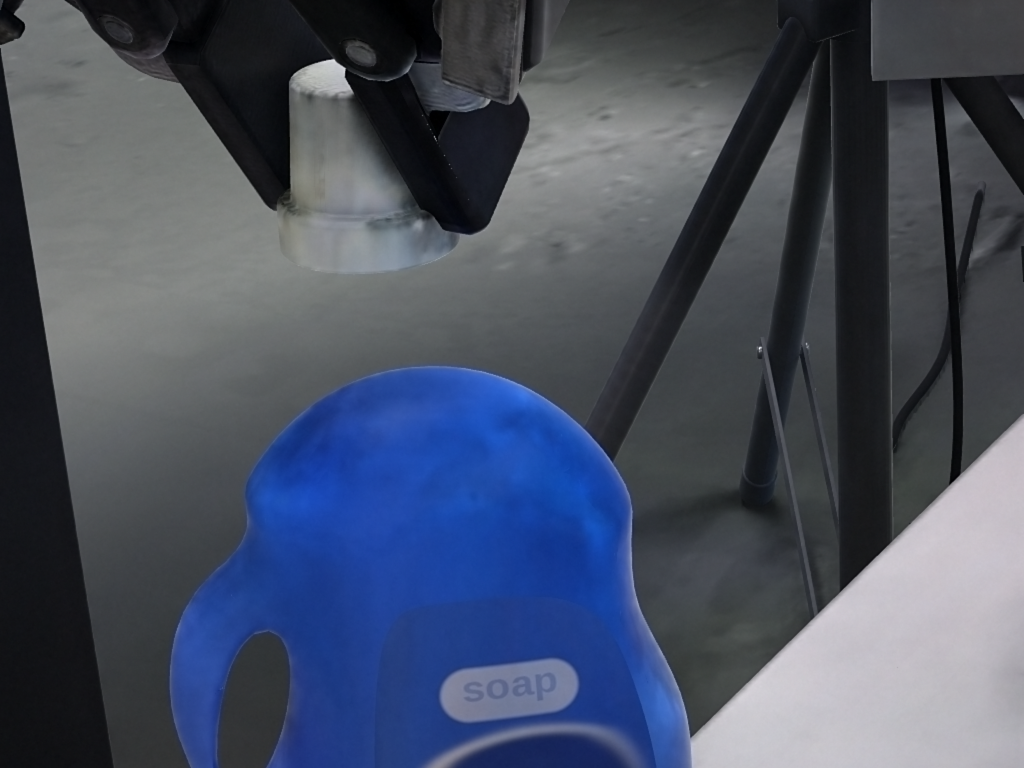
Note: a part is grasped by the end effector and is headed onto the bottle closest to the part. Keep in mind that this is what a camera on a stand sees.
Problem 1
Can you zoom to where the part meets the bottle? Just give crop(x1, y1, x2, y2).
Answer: crop(60, 40, 540, 520)
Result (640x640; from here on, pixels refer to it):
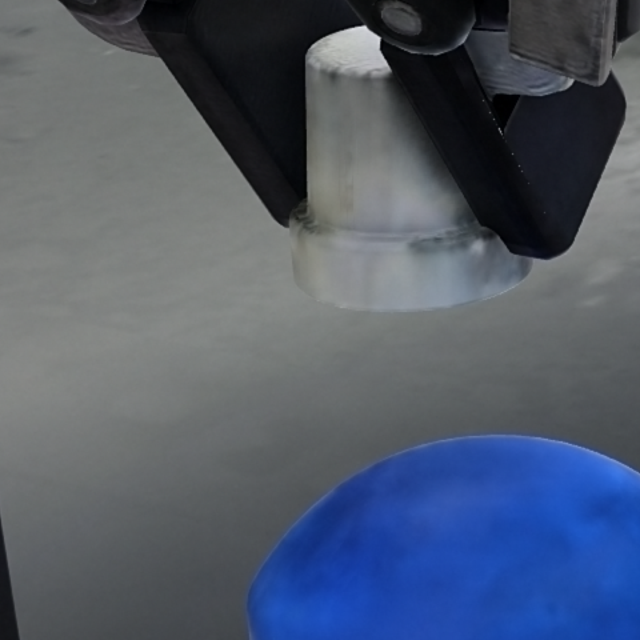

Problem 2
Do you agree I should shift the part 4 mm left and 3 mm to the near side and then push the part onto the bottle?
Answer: No. That move goes the wrong way. Swing the part's upper end 4 degrees to the near side, pivoting on its bottom. Move the part 4 mm right and 3 mm to the near side. Then push it straight on.

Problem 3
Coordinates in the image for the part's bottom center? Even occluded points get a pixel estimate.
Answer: (414, 272)

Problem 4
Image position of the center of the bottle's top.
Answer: (468, 456)

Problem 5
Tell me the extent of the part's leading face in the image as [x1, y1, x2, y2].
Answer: [293, 233, 533, 313]

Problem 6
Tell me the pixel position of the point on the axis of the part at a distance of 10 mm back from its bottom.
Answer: (407, 182)

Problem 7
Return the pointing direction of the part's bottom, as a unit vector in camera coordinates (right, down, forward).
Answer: [0.05, 0.93, 0.37]

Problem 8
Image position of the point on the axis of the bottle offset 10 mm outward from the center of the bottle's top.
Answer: (460, 371)

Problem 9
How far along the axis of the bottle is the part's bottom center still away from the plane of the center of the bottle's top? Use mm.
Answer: 20 mm

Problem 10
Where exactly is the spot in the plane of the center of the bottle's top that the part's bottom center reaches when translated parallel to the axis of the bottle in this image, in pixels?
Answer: (429, 447)
